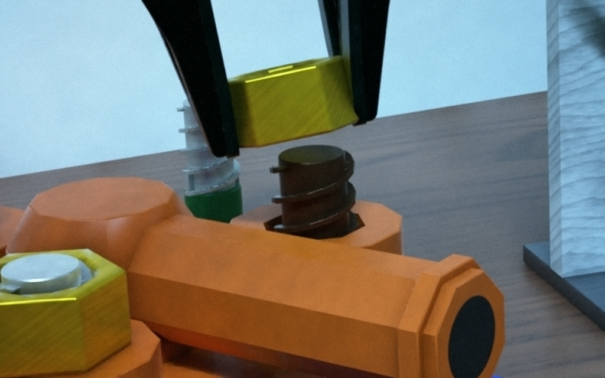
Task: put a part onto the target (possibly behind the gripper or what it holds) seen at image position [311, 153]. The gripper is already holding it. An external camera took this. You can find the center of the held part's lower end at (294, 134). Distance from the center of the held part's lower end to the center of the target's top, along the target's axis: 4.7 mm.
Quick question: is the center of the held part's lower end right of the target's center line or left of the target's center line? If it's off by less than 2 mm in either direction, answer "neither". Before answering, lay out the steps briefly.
Bottom at (294, 134), target at (311, 153)
Gap along the axis ≈ 4.7 mm
Pushed straight on, it lands at (295, 153)
Its miss has a component of 16.2 px left
Scale that way ≈ 4.21 px/mm
Offset = 16.2 / 4.21 = 3.8 mm
So: Left
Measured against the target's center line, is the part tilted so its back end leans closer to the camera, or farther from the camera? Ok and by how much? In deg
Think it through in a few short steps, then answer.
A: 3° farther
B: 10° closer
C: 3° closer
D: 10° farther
Bottom at (294, 134)
10 mm back along its center line: (285, 93)
If it were straight, that would be at (291, 93)
The difference has a component of 1.8 px farther from the camera
At about 1.03 px/mm, that's 1.8 / 1.03 = 1.7 mm
Its back end leans asin(1.7 / 10) = 10° that way, so its bottom points closer to the camera
So: D
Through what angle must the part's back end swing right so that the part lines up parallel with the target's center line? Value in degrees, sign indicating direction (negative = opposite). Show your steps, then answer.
Bottom at (294, 134)
10 mm back along its center line: (285, 93)
If it were straight, that would be at (291, 93)
The difference has a component of 6.3 px left
At about 4.24 px/mm, that's 6.3 / 4.24 = 1.5 mm
Its back end leans asin(1.5 / 10) = 9° that way, so its bottom points right
So: 9
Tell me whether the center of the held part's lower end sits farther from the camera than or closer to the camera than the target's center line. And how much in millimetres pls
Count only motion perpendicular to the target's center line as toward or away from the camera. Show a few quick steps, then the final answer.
Bottom at (294, 134), target at (311, 153)
Gap along the axis ≈ 4.7 mm
Pushed straight on, it lands at (295, 153)
Its miss has a component of 0.5 px farther from the camera
Scale that way ≈ 1.16 px/mm
Offset = 0.5 / 1.16 = 0.4 mm
So: 0.4 mm farther
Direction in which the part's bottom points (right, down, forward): [0.21, 0.97, 0.12]
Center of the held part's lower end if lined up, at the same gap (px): (310, 134)
